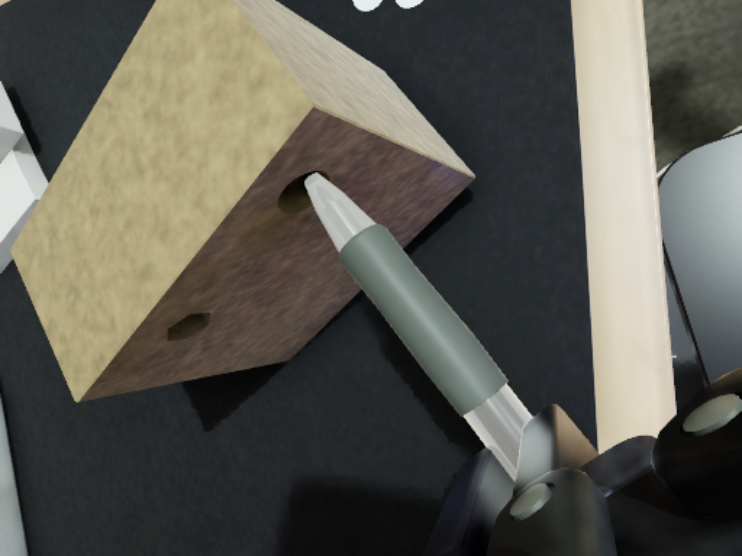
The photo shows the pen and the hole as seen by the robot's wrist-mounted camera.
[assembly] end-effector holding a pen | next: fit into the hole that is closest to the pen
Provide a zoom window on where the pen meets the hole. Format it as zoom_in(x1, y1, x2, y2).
zoom_in(170, 110, 430, 370)
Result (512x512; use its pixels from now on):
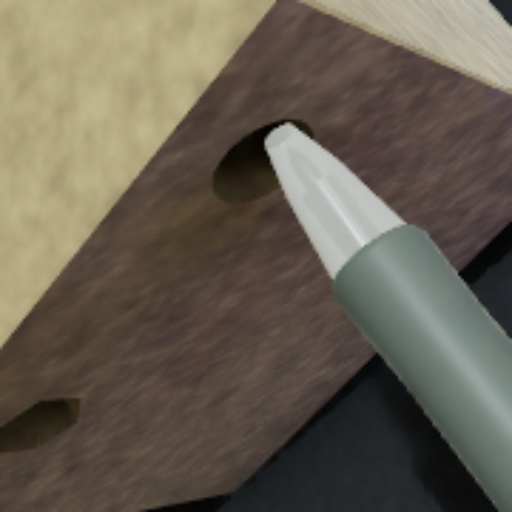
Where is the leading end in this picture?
[279, 135]
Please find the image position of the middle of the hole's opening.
[263, 162]
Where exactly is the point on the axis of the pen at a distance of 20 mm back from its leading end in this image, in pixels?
[390, 281]
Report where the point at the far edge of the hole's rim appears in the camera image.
[281, 186]
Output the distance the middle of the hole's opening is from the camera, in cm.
11.7 cm
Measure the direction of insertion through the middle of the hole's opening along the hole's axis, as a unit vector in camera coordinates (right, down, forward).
[-0.55, -0.77, 0.34]
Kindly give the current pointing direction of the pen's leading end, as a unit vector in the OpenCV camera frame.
[-0.59, -0.77, 0.24]
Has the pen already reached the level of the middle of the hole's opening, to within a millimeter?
Yes
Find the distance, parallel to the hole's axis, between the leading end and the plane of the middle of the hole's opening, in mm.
0.5 mm
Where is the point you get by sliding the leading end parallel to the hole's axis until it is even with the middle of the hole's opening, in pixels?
[276, 132]
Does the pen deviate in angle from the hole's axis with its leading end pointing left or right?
Left
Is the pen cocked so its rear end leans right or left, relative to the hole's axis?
Right
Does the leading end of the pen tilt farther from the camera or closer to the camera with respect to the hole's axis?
Closer
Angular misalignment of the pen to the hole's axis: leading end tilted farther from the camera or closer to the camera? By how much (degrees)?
5.7° closer
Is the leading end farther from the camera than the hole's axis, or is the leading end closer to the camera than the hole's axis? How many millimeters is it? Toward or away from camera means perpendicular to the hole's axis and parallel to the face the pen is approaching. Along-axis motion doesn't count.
3.4 mm closer
